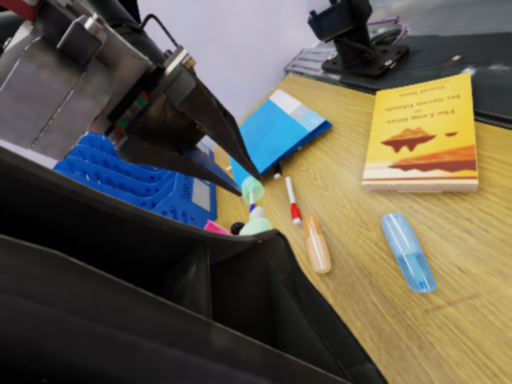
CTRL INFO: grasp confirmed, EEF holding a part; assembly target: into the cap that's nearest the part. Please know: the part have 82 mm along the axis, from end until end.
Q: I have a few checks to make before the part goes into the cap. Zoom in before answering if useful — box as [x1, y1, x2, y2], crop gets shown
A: [210, 160, 310, 260]
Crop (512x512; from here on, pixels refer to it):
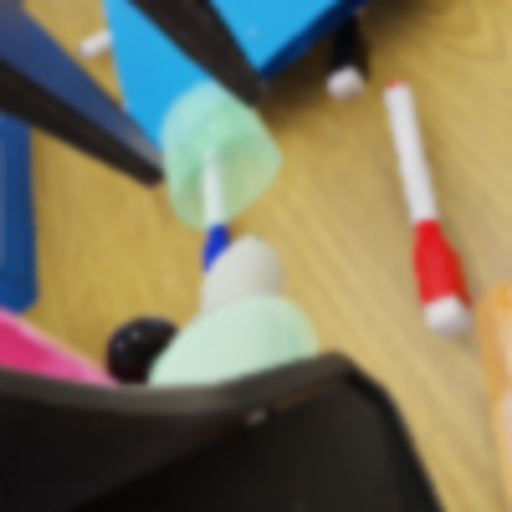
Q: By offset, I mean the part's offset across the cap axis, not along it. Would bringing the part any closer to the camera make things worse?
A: Yes
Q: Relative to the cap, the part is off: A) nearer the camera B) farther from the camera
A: A
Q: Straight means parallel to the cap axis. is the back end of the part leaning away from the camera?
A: no
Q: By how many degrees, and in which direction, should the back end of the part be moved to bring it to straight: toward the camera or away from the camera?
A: 8°, away from the camera
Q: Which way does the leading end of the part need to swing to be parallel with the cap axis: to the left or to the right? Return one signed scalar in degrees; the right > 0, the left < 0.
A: -14
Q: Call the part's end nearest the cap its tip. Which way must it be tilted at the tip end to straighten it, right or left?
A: left
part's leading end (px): (249, 240)
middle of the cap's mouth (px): (227, 182)
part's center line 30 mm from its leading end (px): (233, 345)
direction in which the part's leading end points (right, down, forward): [0.08, -0.41, 0.91]
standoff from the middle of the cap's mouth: 36.1 mm
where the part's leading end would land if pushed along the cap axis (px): (212, 146)
